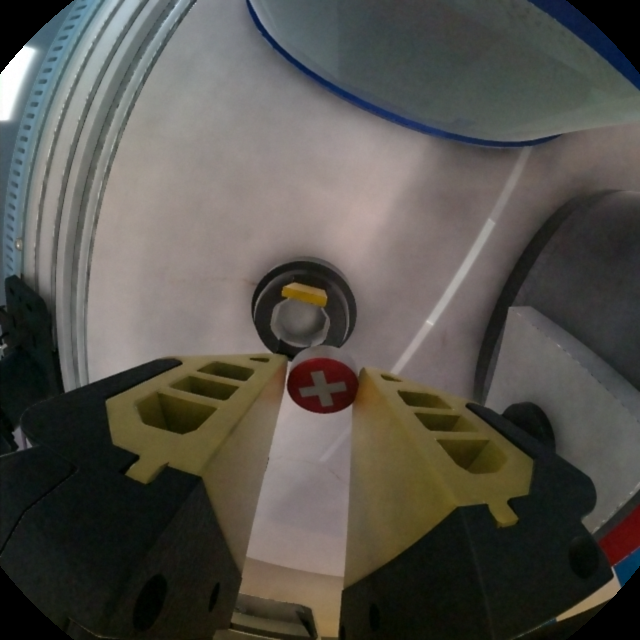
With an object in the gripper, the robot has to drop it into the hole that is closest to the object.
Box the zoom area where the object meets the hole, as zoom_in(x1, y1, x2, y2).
zoom_in(230, 250, 450, 470)
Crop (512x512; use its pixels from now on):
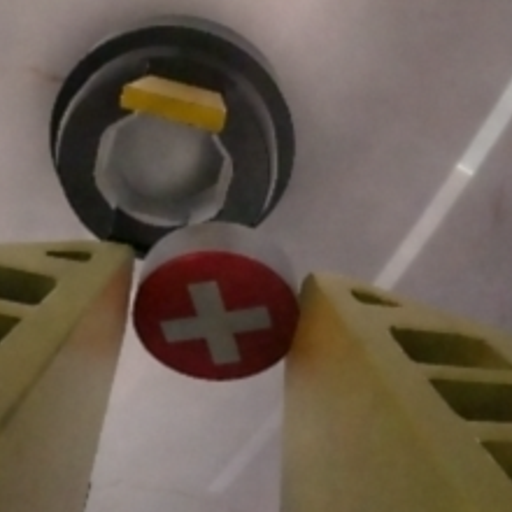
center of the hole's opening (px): (160, 181)
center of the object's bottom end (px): (218, 287)
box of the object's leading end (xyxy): [140, 220, 297, 344]
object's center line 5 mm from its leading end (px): (216, 310)
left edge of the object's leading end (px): (140, 272)
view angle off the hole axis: 26.2°
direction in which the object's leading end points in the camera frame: [0.07, -0.45, 0.89]
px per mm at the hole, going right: 5.2
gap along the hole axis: 37.1 mm
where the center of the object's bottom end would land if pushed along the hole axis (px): (228, 176)
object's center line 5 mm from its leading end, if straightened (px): (217, 308)
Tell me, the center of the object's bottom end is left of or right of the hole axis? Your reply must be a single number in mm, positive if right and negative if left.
12.5
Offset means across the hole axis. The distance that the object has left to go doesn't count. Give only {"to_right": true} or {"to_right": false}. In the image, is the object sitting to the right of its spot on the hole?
{"to_right": true}
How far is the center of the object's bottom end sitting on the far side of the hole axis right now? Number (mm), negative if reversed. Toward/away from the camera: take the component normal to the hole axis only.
-3.9
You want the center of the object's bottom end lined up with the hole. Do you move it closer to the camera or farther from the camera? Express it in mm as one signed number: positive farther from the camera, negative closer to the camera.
3.9
